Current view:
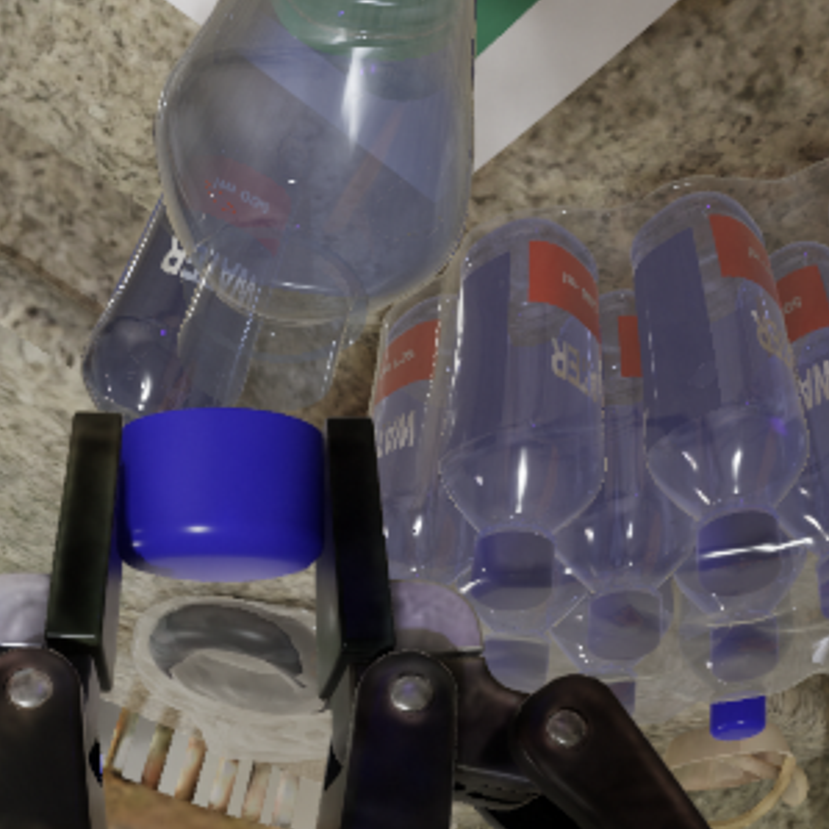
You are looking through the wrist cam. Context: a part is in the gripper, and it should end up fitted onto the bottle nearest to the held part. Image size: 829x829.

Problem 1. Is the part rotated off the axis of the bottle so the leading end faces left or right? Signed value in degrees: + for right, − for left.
-16
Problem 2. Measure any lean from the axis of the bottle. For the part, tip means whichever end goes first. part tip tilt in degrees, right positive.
-16
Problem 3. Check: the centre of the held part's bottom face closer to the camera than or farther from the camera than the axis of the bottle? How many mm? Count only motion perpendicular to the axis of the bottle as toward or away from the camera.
4.1 mm farther
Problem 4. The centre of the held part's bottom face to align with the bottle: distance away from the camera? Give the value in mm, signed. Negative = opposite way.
-4.1
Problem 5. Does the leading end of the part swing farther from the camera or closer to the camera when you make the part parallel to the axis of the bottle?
farther
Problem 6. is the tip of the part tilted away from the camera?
no
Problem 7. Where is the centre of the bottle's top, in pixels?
[251, 364]
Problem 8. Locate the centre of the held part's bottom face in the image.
[220, 441]
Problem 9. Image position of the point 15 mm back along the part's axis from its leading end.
[218, 537]
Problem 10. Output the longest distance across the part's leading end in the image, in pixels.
206
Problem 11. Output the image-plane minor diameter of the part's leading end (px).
63
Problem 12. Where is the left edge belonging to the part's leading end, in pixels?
[116, 435]
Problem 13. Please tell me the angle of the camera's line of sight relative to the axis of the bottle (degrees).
53
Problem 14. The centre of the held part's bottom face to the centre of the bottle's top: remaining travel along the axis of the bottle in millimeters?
12.7 mm
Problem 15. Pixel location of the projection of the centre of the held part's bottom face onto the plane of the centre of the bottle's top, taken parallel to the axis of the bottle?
[241, 377]
